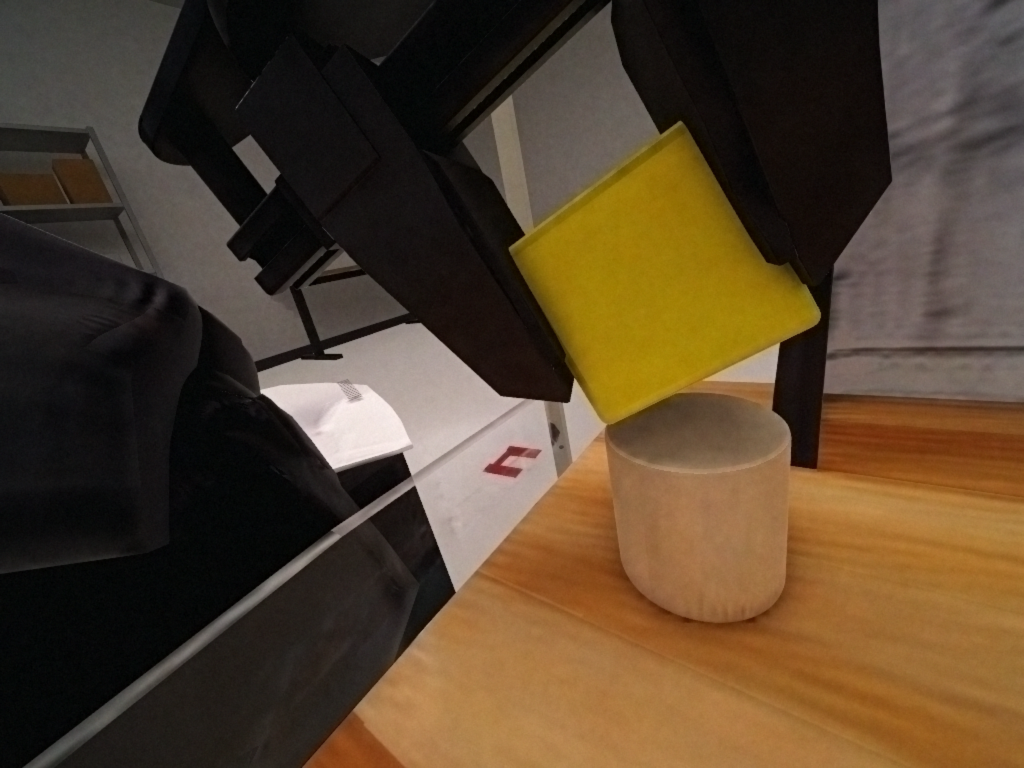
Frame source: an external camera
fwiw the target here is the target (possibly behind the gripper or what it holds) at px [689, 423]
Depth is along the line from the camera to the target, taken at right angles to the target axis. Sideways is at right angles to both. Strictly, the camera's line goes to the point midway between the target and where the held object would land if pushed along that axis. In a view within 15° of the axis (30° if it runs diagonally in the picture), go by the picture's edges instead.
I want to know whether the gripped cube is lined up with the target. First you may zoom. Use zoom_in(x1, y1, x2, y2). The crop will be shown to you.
zoom_in(490, 130, 980, 620)
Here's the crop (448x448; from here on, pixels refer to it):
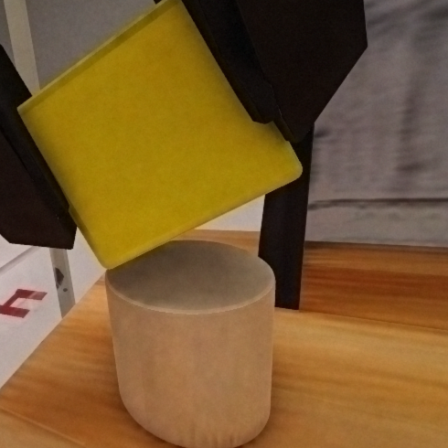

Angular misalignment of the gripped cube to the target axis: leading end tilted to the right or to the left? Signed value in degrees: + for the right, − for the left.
24

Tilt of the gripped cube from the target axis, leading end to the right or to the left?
right

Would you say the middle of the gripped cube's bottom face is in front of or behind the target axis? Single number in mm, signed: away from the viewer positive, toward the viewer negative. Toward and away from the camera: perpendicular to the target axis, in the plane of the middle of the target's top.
0.5

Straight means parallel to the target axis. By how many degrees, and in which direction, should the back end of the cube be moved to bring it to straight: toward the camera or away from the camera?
3°, toward the camera
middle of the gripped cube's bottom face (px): (180, 209)
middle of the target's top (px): (181, 268)
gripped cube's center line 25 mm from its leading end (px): (109, 86)
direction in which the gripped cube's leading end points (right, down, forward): [0.53, 0.84, 0.09]
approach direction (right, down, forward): [0.20, 0.93, 0.32]
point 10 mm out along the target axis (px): (179, 218)
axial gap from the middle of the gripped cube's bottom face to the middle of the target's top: 11.6 mm
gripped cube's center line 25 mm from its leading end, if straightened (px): (172, 57)
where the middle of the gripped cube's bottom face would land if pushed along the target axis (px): (183, 266)
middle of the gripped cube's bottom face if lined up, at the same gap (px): (178, 210)
